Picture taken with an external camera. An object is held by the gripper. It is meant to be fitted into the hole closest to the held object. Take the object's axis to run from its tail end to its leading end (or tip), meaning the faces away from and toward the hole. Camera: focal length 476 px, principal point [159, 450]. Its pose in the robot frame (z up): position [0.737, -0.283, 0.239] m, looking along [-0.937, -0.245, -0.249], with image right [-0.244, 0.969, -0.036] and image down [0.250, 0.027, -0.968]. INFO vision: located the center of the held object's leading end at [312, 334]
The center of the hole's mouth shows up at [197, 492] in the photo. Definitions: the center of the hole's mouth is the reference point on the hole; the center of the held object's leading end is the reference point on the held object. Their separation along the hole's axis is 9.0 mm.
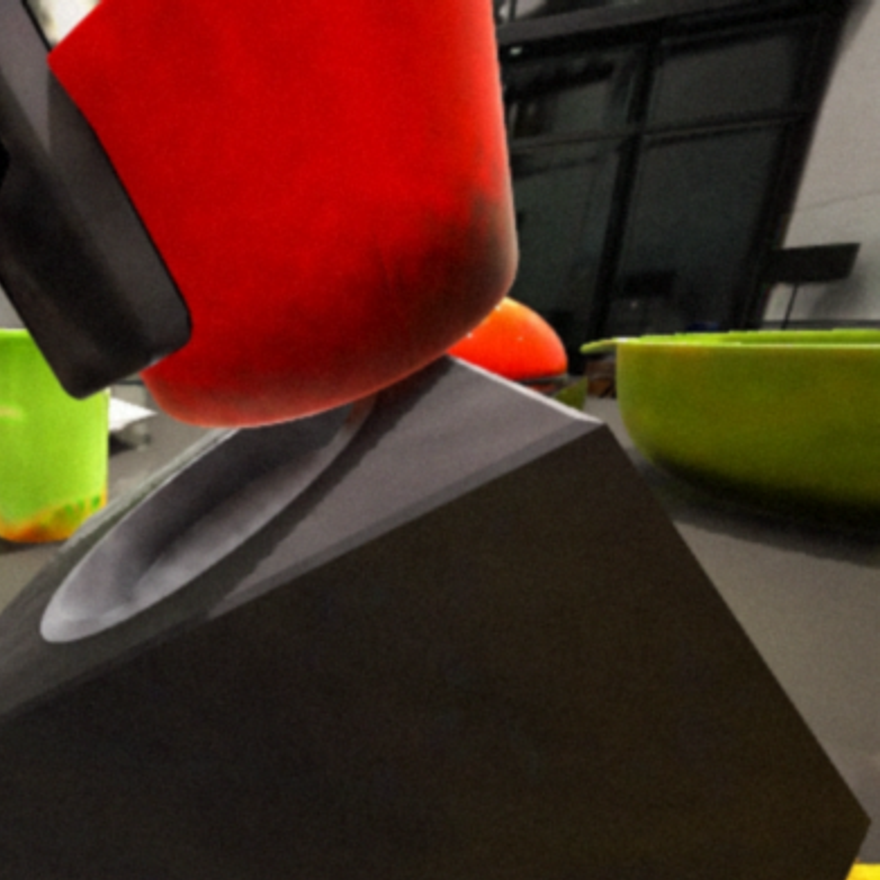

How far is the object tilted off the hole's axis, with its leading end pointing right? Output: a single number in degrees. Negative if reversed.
-10
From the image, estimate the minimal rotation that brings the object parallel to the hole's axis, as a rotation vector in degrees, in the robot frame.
[13, -13, -10]
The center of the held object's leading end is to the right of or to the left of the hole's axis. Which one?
right
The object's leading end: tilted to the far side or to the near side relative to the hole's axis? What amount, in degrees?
far side, 19°
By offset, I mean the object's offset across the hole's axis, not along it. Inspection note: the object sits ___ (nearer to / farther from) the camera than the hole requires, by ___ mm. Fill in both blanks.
Farther from, 4.9 mm
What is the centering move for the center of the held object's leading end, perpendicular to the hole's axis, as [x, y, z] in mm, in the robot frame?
[9.3, -22.7, -17.2]
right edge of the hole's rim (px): [345, 386]
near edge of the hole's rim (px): [190, 566]
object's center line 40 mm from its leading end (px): [205, 50]
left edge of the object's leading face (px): [166, 412]
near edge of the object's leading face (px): [392, 393]
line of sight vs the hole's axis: 78°
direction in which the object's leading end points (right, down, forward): [0.47, 0.77, 0.43]
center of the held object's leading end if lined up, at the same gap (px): [164, 448]
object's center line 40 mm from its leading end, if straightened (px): [159, 121]
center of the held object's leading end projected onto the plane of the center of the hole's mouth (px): [345, 379]
